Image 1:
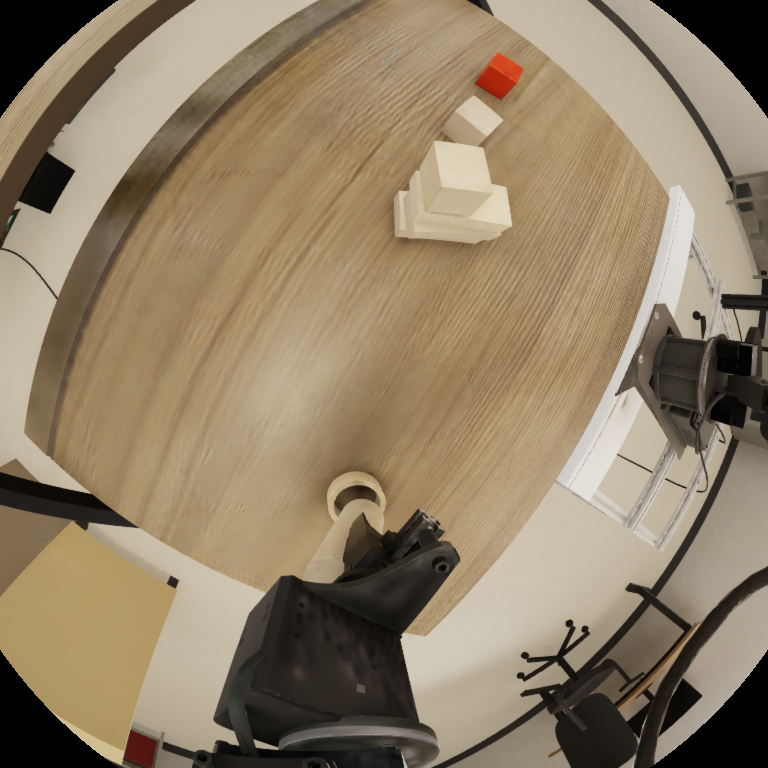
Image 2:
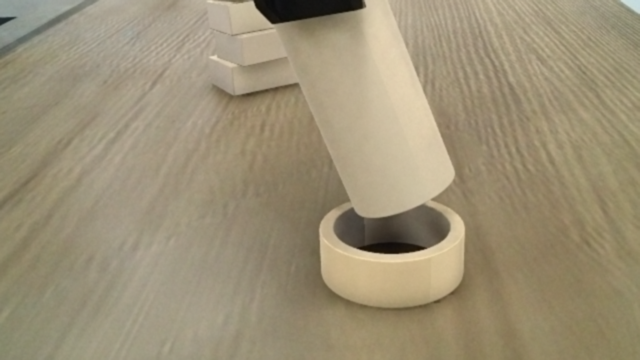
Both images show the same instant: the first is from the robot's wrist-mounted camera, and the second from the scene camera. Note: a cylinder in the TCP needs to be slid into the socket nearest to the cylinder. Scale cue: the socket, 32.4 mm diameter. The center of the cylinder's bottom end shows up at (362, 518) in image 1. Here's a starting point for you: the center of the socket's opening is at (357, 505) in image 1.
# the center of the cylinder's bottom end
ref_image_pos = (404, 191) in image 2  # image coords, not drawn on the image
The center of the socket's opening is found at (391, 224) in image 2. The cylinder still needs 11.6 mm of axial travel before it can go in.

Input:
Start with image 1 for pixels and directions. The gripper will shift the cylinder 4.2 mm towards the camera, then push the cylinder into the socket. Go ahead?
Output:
Not yet. Swing the cylinder's back end 12° right and 17° away from the camera, pivoting on its leading end. Then make that move, and guide it straight in.
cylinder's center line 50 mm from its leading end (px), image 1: (350, 549)
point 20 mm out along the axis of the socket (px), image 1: (361, 521)
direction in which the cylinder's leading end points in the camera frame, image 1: [0.06, 0.08, 1.00]
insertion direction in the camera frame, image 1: [-0.21, -0.16, 0.96]
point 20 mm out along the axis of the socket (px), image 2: (390, 159)
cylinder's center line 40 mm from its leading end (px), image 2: (348, 56)
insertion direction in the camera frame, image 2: [0.05, 0.91, 0.40]
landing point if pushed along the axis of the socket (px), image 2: (404, 228)
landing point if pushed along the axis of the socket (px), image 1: (360, 510)
